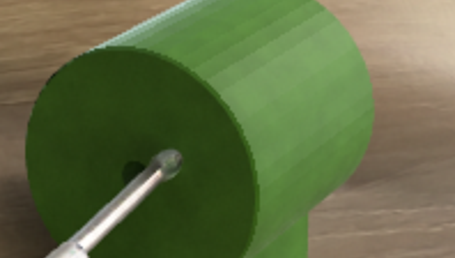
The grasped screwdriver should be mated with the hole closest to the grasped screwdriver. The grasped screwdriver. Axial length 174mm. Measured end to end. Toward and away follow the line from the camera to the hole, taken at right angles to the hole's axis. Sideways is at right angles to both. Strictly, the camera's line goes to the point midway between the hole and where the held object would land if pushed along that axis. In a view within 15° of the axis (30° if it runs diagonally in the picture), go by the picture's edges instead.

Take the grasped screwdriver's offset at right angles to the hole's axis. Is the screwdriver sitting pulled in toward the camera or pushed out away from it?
Pulled in toward the camera, 7.7 mm.
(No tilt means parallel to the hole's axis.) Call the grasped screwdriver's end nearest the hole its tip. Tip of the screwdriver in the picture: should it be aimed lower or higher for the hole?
lower
